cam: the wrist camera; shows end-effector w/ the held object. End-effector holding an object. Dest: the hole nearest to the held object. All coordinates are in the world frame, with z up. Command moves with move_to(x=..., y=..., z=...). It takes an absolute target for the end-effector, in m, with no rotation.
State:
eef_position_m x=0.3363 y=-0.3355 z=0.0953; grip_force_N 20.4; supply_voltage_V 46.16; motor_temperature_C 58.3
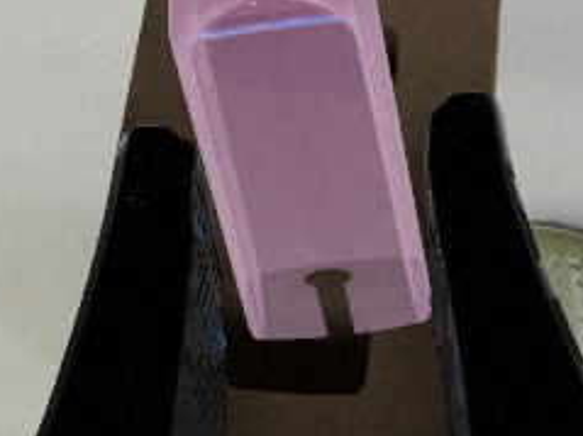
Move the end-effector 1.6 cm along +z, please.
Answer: move_to(x=0.3363, y=-0.3355, z=0.1113)

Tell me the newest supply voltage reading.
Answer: 46.16 V
